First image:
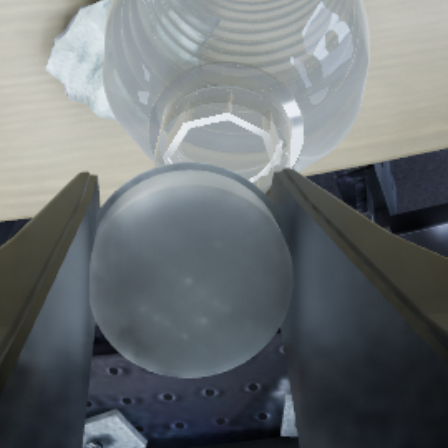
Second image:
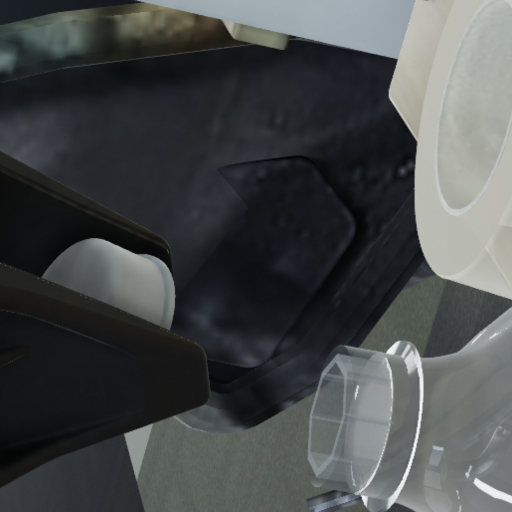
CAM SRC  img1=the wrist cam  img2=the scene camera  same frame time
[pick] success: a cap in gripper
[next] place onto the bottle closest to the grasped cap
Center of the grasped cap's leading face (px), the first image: (187, 261)
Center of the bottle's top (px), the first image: (221, 164)
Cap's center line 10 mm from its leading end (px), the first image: (190, 282)
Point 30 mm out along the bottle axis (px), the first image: (207, 264)
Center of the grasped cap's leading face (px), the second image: (121, 335)
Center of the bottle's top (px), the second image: (327, 415)
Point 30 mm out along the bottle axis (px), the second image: (162, 386)
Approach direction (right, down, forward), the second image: [0.93, 0.20, 0.32]
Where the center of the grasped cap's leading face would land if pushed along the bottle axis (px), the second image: (339, 374)
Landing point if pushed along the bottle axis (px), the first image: (210, 127)
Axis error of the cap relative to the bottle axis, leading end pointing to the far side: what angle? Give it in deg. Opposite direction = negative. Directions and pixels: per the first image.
23
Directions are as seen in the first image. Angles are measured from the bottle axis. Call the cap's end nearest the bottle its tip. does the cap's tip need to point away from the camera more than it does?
no
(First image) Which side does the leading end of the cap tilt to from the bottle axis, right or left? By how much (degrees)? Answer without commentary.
Left, 6 degrees
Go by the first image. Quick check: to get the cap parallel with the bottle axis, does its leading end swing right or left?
Right
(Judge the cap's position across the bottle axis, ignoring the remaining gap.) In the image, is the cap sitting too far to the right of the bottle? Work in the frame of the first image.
No
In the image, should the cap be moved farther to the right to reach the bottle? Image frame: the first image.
Yes
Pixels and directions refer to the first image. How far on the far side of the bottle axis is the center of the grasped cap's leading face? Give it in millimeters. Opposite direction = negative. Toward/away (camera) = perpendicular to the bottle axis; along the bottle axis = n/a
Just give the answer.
-7
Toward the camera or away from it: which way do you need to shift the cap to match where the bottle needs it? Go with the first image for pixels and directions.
Away
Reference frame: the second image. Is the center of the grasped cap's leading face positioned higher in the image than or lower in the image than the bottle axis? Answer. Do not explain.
Higher
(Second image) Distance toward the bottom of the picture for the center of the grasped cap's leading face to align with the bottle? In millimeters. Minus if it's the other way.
7
